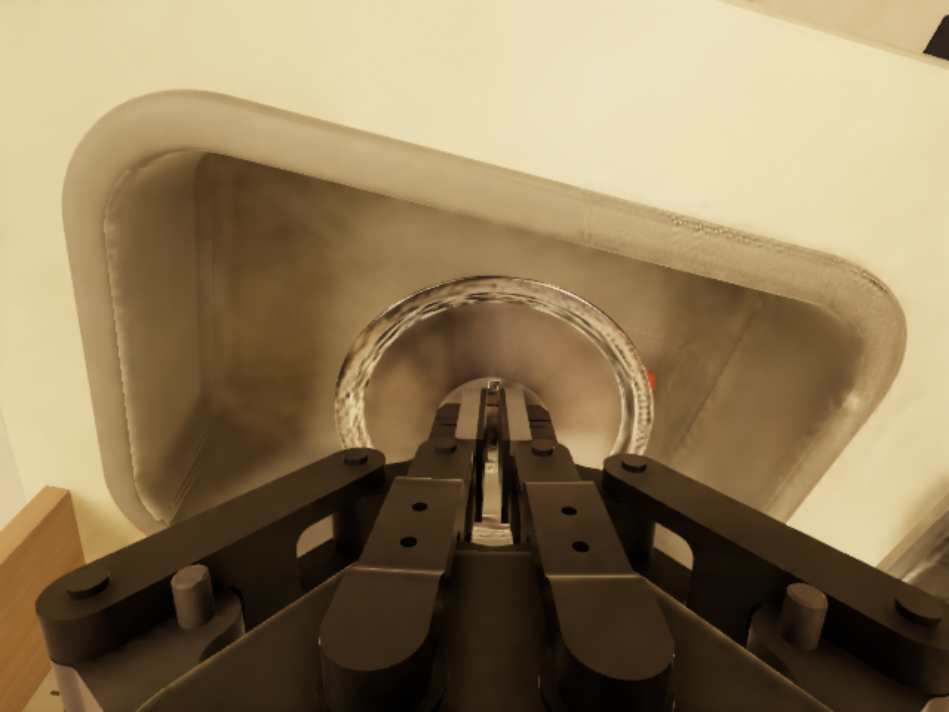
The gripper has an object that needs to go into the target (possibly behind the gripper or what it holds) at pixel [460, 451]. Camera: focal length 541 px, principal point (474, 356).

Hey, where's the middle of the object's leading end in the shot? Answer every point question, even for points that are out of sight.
(492, 419)

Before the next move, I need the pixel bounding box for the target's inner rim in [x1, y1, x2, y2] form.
[81, 109, 916, 641]

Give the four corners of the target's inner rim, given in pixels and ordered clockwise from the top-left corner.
(81, 109), (916, 323), (671, 641), (135, 542)

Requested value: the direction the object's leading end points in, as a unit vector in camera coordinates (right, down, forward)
[0.04, -0.48, 0.88]

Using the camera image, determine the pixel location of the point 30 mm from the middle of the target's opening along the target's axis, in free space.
(454, 520)

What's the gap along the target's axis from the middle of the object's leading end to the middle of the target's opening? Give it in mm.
5 mm

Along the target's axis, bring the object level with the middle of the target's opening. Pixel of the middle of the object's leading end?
(492, 410)

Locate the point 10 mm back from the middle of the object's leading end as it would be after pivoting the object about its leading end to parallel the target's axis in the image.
(492, 440)

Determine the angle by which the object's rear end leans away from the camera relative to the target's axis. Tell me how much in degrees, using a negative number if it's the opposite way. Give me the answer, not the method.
-3

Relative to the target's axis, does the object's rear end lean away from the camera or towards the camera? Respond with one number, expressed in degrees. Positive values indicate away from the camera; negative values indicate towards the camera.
-3

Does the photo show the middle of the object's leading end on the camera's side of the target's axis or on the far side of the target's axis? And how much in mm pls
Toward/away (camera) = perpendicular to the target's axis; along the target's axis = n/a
18 mm to the camera's side
